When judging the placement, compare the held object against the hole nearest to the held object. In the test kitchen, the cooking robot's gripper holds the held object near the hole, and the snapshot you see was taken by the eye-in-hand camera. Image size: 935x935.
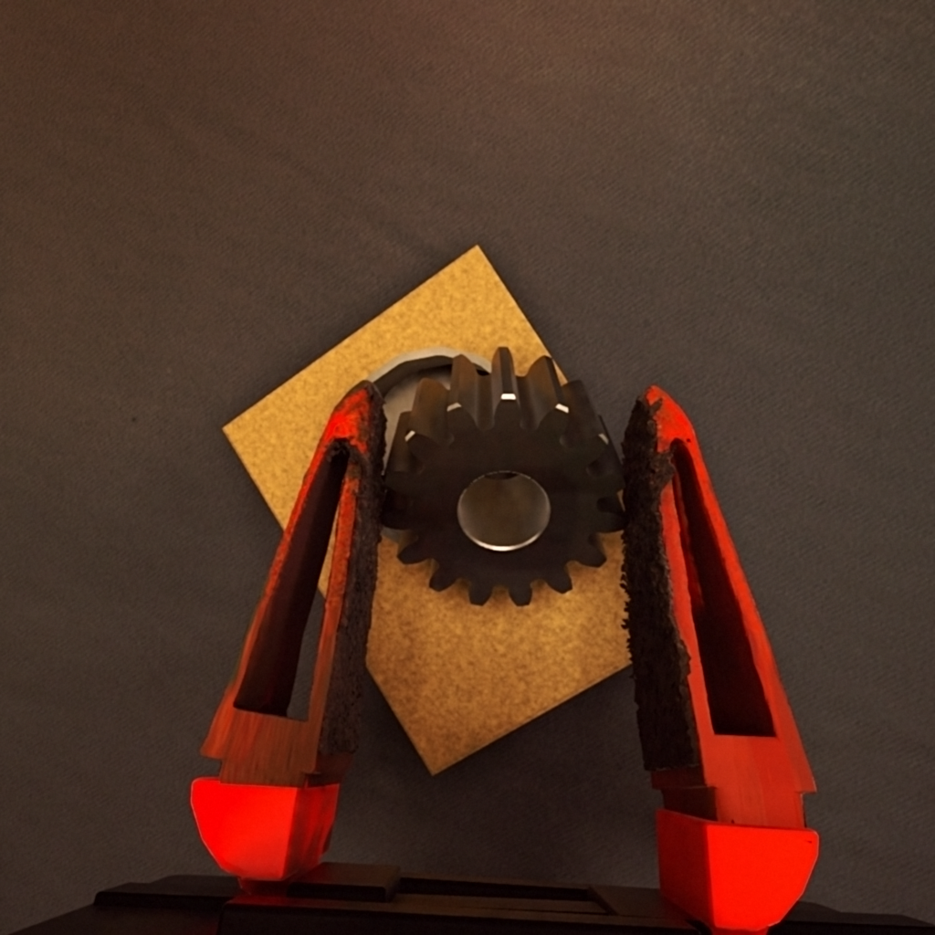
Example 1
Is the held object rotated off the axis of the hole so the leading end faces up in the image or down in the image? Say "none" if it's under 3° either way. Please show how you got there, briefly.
Leading end at (499, 446)
20 mm back along its center line: (502, 496)
If it were straight, that would be at (484, 445)
The difference has a component of 51.1 px down in the image
At about 5.69 px/mm, that's 51.1 / 5.69 = 9.0 mm
Its back end leans asin(9.0 / 20) = 27° that way, so its leading end points up in the image
=> up
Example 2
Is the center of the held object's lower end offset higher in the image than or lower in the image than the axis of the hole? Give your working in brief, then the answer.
Leading end at (499, 446), hole at (435, 450)
Gap along the axis ≈ 13.2 mm
Pushed straight in, it lands at (507, 447)
Its miss has a component of 3.5 px up in the image
Scale that way ≈ 4.4 px/mm
Offset = 3.5 / 4.4 = 0.8 mm
=> higher
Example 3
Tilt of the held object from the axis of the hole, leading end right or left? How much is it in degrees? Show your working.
Leading end at (499, 446)
20 mm back along its center line: (502, 496)
If it were straight, that would be at (484, 445)
The difference has a component of 16.1 px right
At about 5.64 px/mm, that's 16.1 / 5.64 = 2.9 mm
Its back end leans asin(2.9 / 20) = 8° that way, so its leading end points left
=> 8° left
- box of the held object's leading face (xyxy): [396, 345, 602, 532]
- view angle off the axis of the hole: 13°
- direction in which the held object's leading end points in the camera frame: [0.02, -0.47, 0.88]
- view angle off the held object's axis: 26°
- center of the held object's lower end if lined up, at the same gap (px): (421, 450)
